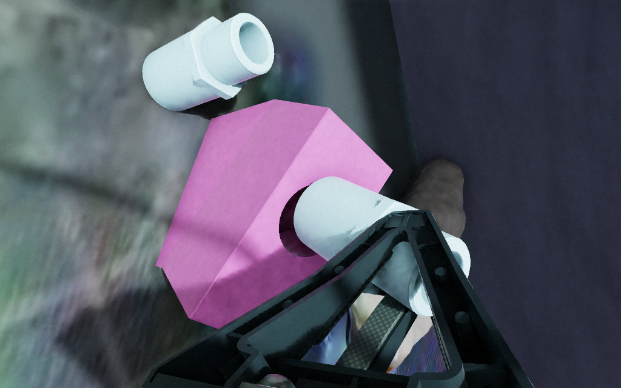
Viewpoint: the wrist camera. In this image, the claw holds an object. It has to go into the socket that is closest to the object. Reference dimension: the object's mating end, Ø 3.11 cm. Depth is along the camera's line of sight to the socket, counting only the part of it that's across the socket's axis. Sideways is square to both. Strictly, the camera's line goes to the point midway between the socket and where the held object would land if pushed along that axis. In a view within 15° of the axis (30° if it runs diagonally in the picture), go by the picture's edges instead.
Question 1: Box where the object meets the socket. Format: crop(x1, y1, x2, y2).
crop(240, 120, 460, 340)
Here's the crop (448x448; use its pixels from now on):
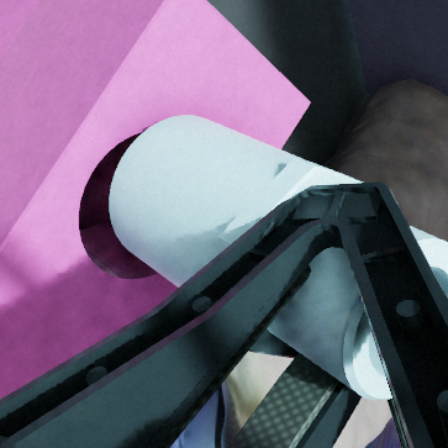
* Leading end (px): (174, 188)
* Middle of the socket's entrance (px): (148, 205)
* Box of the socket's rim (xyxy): [78, 129, 212, 278]
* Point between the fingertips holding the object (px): (366, 266)
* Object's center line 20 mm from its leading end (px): (235, 223)
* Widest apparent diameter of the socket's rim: 158 px
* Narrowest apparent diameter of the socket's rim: 123 px
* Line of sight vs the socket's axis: 38°
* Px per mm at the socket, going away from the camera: 3.9
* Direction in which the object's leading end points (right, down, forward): [-0.52, -0.28, 0.81]
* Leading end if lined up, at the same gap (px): (154, 209)
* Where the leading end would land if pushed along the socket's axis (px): (168, 185)

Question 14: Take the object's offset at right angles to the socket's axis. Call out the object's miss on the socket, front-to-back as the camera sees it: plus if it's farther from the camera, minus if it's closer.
+2 mm

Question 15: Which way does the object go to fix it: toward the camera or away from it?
Toward the camera, 2 mm.

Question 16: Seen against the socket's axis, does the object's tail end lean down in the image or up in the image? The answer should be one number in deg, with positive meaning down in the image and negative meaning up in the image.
1
